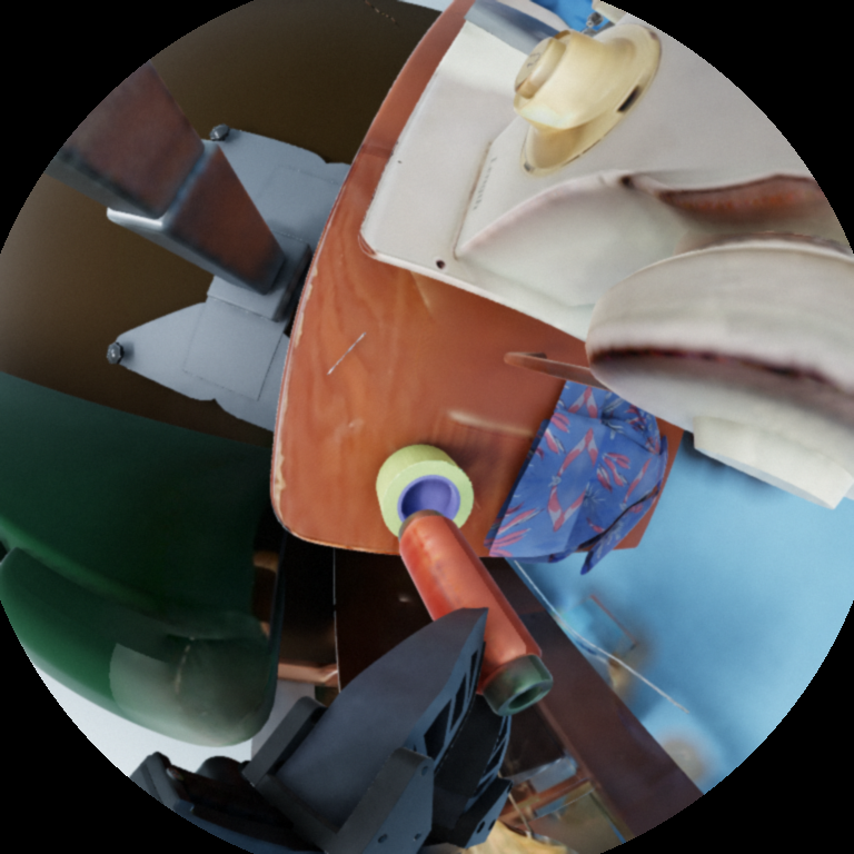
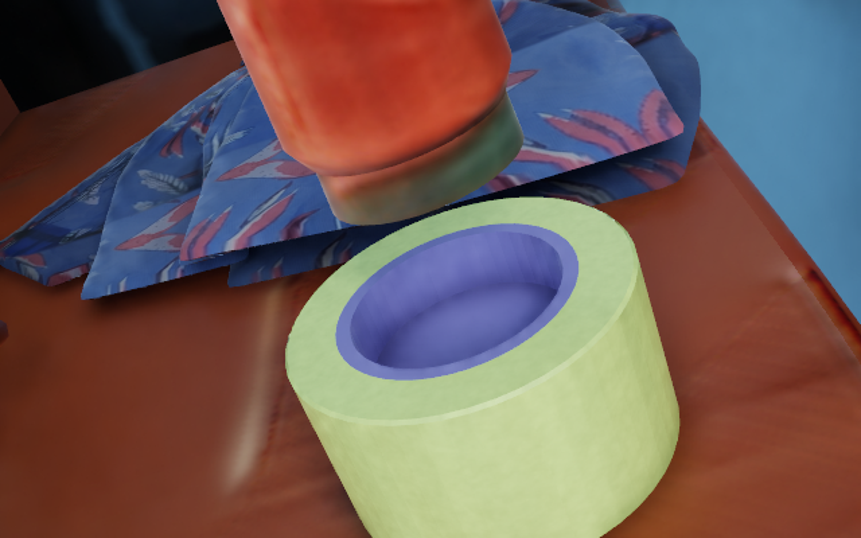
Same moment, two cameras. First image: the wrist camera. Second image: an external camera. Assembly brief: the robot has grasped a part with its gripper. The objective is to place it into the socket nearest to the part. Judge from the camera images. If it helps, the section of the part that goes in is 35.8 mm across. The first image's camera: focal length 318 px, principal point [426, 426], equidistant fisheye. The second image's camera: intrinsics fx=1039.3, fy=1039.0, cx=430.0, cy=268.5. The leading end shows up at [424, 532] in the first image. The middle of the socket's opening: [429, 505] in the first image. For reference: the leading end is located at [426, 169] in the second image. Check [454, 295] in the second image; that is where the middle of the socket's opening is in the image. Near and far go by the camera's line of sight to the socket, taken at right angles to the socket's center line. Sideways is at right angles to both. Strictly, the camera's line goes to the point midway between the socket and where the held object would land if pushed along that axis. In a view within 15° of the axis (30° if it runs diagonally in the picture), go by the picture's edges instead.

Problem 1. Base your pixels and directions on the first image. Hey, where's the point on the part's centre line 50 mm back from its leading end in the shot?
[456, 585]
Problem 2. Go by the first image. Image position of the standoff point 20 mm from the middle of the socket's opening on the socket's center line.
[437, 519]
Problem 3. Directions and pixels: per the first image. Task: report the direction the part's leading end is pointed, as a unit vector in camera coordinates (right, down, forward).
[-0.31, -0.21, 0.93]
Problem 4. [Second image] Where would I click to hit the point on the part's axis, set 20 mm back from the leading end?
[376, 49]
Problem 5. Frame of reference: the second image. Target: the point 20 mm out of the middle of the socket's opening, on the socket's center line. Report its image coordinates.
[417, 200]
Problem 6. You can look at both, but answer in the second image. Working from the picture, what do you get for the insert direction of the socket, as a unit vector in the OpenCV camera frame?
[0.32, 0.81, 0.50]
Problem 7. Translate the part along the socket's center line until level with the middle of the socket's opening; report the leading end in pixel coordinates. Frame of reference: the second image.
[483, 320]
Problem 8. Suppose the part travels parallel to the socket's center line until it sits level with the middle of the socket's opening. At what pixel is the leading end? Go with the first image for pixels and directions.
[413, 509]
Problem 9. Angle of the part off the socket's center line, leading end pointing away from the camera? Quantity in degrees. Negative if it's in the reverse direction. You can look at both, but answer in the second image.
-3
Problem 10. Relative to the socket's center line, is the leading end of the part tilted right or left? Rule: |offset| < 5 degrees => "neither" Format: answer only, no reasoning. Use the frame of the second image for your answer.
neither
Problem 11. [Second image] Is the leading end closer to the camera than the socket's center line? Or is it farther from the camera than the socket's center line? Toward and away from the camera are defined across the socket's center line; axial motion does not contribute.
closer
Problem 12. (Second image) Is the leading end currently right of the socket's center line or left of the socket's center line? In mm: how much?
right, 3.1 mm
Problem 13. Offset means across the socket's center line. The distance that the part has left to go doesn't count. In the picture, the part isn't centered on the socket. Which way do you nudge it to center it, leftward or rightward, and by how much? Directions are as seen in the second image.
Leftward, 3.1 mm
